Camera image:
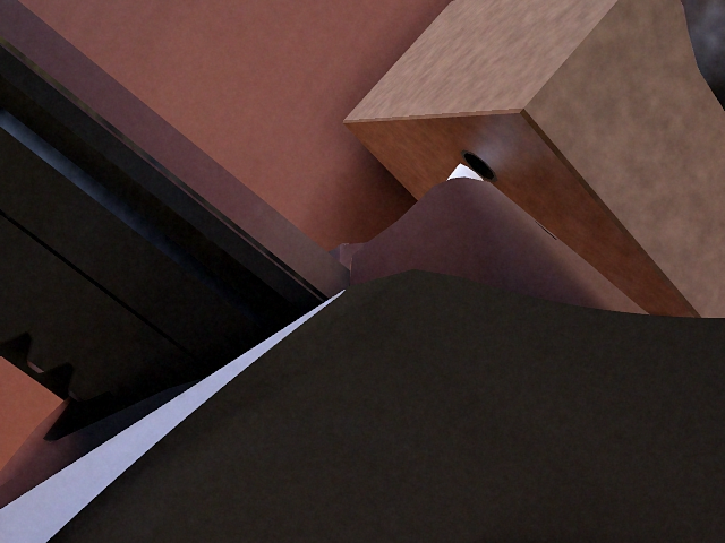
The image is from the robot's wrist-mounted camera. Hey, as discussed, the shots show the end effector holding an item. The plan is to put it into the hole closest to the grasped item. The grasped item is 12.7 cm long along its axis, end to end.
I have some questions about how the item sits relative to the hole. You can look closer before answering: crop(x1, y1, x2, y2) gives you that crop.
crop(420, 100, 540, 220)
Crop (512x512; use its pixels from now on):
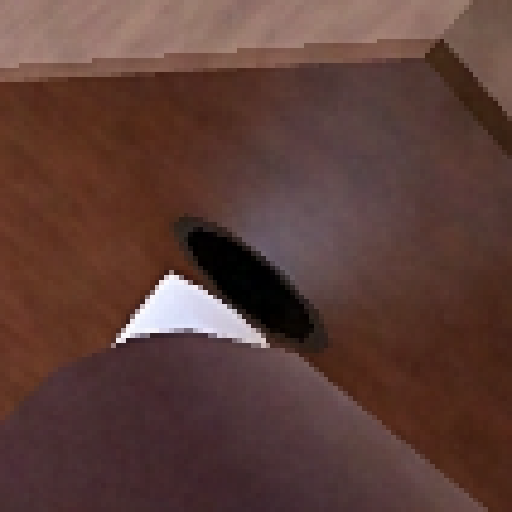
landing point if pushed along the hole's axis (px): (236, 298)
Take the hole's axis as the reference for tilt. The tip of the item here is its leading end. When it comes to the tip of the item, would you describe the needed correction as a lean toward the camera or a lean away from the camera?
Away
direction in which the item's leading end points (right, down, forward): [0.61, -0.79, 0.02]
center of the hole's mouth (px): (250, 285)
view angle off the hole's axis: 73°
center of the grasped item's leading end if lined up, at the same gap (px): (233, 305)
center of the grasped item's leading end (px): (219, 317)
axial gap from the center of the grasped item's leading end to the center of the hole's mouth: 1 mm
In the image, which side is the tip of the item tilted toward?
Left
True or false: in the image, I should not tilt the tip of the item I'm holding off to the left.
True
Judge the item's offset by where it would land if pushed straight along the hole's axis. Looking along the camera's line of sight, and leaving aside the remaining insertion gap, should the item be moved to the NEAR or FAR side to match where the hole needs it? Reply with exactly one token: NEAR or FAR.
NEAR
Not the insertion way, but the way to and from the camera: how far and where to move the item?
2 mm closer to the camera
